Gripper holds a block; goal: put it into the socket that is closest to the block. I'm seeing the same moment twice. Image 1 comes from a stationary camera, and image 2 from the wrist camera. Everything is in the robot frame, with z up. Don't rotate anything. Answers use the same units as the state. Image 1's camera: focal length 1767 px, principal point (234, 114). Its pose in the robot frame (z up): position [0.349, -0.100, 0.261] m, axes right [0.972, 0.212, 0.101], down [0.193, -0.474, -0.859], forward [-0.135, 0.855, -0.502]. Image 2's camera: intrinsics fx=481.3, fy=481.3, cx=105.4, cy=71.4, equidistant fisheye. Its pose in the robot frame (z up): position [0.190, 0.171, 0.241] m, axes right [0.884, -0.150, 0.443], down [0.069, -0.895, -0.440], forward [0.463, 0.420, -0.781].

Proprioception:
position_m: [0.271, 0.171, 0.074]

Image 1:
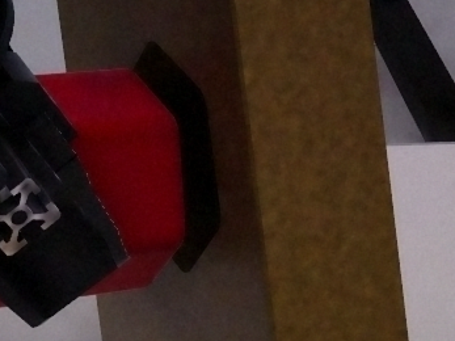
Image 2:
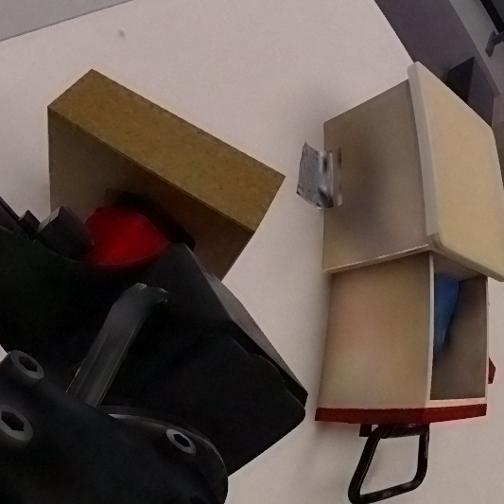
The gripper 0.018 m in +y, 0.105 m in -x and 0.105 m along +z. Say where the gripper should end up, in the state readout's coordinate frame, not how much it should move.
[0.166, 0.189, 0.179]
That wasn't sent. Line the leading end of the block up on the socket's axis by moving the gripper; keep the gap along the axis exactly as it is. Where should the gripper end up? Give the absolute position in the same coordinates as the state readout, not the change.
[0.270, 0.172, 0.077]
